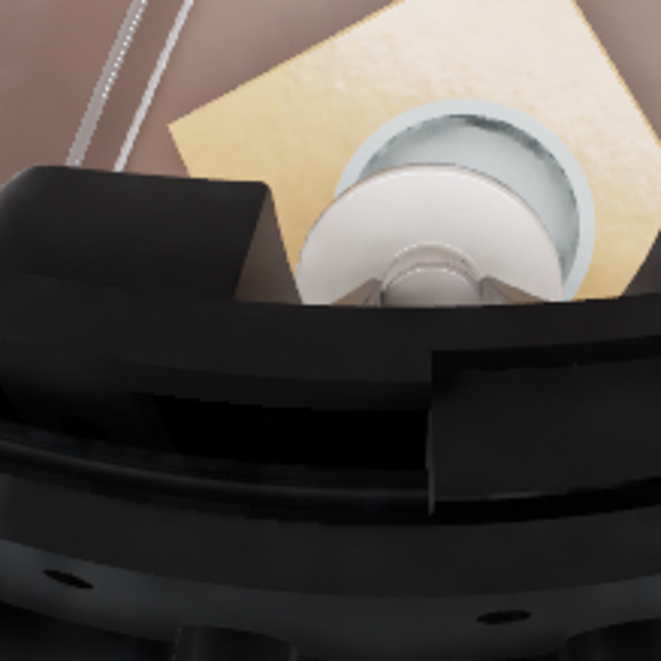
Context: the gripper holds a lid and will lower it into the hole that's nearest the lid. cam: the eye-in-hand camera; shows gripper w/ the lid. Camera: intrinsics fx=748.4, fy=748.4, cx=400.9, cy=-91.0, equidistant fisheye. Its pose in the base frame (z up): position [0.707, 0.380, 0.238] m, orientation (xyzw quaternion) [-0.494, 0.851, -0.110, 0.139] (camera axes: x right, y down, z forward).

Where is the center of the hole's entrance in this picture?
(461,229)
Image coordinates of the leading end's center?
(428,292)
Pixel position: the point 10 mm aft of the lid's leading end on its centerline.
(429,299)
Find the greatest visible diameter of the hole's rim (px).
234
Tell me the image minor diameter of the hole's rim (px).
225
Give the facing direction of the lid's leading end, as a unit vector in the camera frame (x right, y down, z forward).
[0.01, 0.34, 0.94]
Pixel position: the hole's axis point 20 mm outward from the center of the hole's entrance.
(457,236)
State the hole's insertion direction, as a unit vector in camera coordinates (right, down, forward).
[0.13, 0.32, 0.94]
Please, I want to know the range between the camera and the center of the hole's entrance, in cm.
21.0 cm
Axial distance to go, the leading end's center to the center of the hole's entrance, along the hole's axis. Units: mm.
Unclear when looking along the axis: roughly 21 to 43 mm. A side view would help.
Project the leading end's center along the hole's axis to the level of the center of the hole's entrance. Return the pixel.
(440,270)
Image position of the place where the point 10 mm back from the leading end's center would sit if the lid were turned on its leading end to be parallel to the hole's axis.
(424,299)
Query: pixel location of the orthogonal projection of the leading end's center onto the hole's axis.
(454,243)
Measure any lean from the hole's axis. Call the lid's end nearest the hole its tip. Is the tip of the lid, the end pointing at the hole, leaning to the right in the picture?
No
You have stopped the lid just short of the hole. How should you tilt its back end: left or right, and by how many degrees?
Left, 7°
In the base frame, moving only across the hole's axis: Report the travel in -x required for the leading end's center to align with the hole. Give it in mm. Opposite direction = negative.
-7
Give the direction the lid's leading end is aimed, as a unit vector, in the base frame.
[0.04, 0.11, -0.99]
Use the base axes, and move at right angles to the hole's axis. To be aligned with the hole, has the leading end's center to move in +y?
No
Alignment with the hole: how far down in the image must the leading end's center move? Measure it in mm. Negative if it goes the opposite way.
-12
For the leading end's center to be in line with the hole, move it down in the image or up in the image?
Up
